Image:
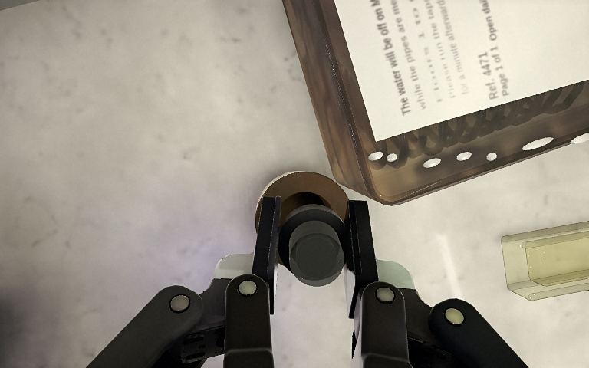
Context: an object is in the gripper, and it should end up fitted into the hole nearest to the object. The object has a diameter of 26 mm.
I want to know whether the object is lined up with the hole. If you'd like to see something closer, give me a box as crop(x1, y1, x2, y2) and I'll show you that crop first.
crop(230, 150, 360, 280)
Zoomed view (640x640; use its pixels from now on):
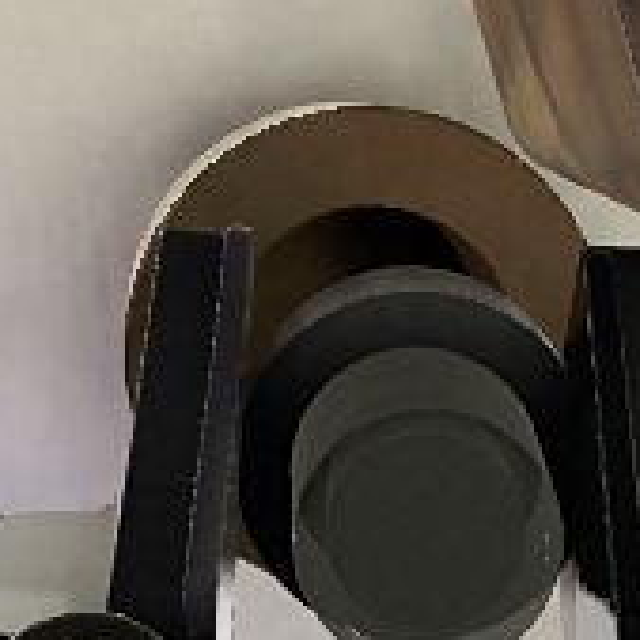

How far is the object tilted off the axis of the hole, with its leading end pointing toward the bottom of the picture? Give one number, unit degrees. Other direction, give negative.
-1

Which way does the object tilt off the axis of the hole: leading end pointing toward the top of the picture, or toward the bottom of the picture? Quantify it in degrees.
Up, 1°

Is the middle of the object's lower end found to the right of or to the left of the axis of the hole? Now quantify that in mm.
Right, 1 mm

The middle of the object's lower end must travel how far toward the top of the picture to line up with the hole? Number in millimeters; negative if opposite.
3

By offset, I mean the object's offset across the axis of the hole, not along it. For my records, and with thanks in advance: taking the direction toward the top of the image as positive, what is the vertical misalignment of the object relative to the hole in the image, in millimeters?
-3 mm

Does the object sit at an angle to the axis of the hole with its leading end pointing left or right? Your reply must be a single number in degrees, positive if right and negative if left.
5

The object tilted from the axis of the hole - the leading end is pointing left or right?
Right

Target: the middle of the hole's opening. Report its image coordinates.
(370, 351)

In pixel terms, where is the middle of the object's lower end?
(408, 425)

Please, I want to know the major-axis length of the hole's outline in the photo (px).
296 px

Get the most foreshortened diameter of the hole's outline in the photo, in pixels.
287 px

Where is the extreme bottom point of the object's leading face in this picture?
(408, 587)

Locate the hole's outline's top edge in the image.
(370, 203)

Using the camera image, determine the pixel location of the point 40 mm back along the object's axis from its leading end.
(426, 545)

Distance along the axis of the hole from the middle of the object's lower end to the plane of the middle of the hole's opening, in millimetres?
Can't tell exactly from nearly end-on: about 14 to 35 mm. A look from the side would help.

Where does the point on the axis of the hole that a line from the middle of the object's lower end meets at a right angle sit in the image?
(401, 388)

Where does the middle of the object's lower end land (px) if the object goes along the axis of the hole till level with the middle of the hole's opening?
(377, 383)
